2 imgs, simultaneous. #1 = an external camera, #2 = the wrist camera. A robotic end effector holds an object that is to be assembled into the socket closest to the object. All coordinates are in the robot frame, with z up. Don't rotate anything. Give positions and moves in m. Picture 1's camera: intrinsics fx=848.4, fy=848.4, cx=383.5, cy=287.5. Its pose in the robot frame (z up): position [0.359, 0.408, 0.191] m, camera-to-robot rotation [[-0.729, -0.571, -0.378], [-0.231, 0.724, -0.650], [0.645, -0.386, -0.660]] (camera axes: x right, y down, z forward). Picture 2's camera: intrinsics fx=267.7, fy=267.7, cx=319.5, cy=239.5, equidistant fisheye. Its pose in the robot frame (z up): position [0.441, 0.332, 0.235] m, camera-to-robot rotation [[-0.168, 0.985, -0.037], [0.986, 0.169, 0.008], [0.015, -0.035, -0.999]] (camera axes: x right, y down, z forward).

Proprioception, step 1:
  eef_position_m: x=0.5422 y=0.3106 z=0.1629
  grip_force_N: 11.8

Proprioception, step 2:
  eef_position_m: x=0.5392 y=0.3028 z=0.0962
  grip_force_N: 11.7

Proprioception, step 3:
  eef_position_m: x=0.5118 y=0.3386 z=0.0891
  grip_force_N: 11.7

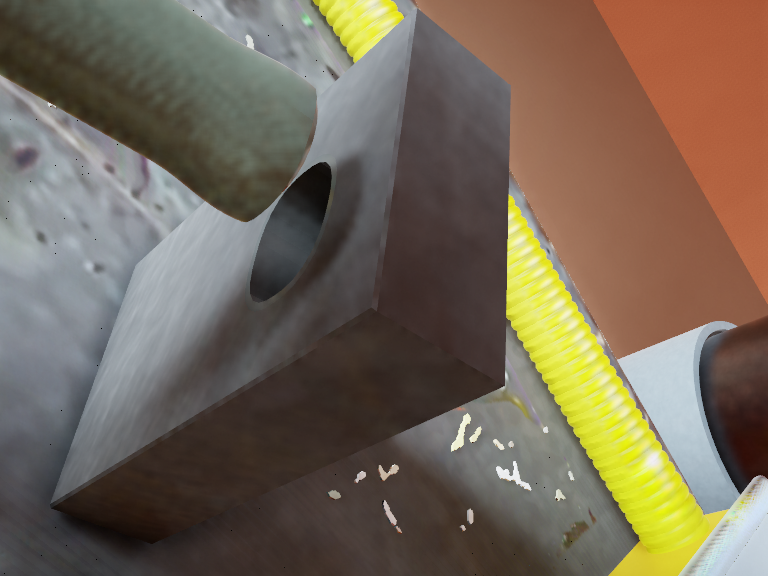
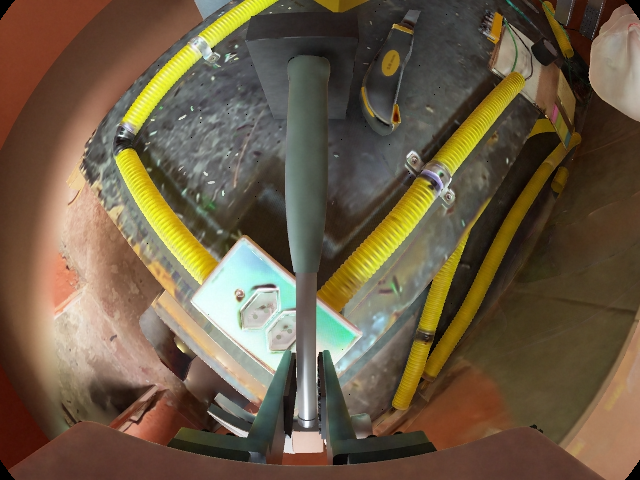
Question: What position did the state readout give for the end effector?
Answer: x=0.5118 y=0.3386 z=0.0891
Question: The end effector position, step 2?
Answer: x=0.5392 y=0.3028 z=0.0962
